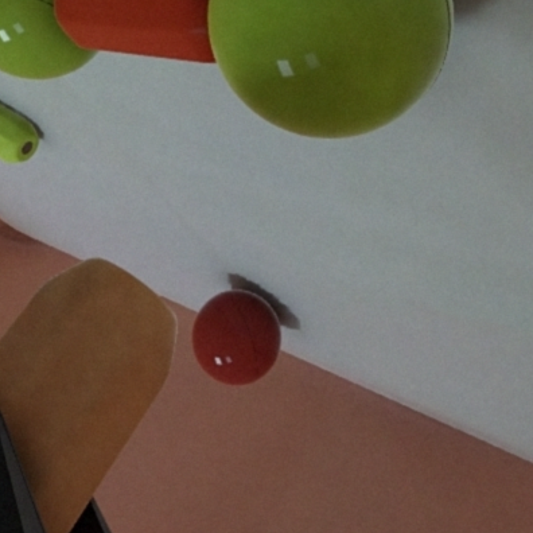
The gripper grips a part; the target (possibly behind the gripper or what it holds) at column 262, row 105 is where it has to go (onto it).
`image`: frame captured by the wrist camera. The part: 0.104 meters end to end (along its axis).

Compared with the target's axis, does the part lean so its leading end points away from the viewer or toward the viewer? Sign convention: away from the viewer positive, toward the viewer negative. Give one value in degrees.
1

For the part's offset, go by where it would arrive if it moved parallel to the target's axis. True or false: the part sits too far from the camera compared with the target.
True

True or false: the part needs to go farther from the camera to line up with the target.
False

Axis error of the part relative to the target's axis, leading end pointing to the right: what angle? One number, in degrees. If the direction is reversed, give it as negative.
-1

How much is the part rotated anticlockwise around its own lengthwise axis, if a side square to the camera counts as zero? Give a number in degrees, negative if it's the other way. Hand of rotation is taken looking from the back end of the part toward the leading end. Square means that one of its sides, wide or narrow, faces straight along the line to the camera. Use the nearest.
1
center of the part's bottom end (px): (252, 122)
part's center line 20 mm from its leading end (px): (167, 244)
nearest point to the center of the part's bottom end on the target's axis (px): (253, 117)
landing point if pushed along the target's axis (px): (261, 110)
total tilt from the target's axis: 2°
